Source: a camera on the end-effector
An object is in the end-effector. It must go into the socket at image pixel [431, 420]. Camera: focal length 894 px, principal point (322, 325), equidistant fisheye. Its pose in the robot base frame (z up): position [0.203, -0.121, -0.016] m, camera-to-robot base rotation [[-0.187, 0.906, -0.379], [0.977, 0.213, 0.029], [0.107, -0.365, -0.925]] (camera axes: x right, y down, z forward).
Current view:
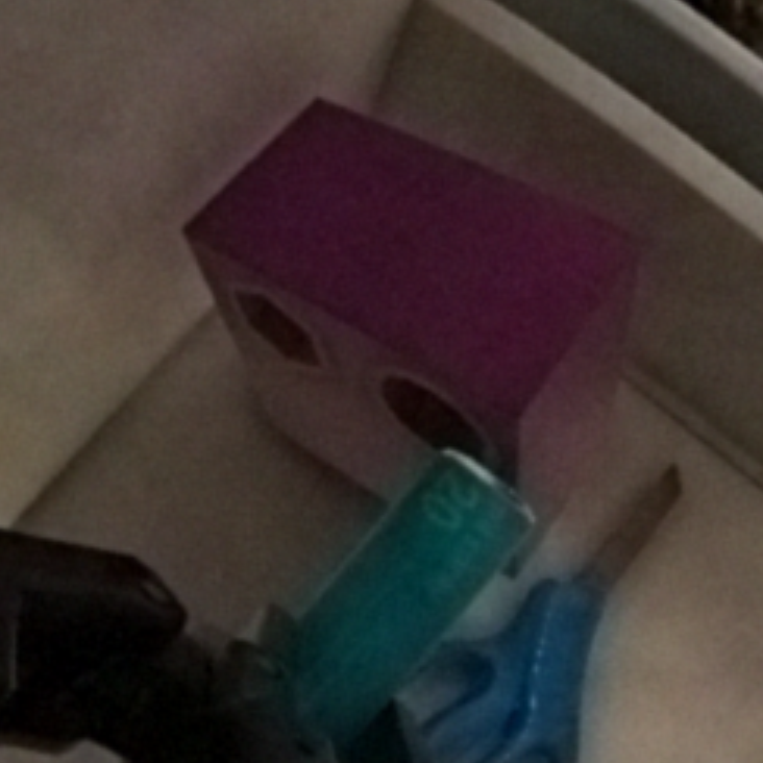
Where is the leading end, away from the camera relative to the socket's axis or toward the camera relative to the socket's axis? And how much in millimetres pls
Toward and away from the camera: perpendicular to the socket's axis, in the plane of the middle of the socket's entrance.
2 mm toward
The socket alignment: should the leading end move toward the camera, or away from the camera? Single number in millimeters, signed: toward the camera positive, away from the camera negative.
-2
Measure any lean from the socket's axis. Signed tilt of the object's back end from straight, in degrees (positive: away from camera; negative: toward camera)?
+14°
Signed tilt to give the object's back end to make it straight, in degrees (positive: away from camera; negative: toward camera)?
-14°
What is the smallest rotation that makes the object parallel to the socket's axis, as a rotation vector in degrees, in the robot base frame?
[-6, -12, 1]
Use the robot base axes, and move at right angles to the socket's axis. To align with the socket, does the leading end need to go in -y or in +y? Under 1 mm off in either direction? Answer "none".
-y
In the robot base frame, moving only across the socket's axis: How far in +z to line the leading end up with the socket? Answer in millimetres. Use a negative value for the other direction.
-3
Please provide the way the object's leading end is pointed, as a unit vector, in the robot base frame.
[-0.85, 0.47, 0.24]
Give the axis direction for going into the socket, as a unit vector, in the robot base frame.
[-0.89, 0.46, 0.00]
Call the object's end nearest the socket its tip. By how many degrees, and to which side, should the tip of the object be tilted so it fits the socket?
2° to the left
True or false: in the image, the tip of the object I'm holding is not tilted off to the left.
True
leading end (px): (492, 481)
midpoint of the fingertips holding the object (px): (308, 695)
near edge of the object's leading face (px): (498, 477)
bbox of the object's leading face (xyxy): [446, 444, 537, 517]
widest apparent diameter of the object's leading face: 116 px
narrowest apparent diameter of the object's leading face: 12 px
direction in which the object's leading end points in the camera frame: [0.64, -0.76, 0.12]
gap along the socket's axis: 3 mm
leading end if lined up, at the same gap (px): (421, 433)
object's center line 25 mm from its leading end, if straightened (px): (413, 586)
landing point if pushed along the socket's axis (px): (501, 467)
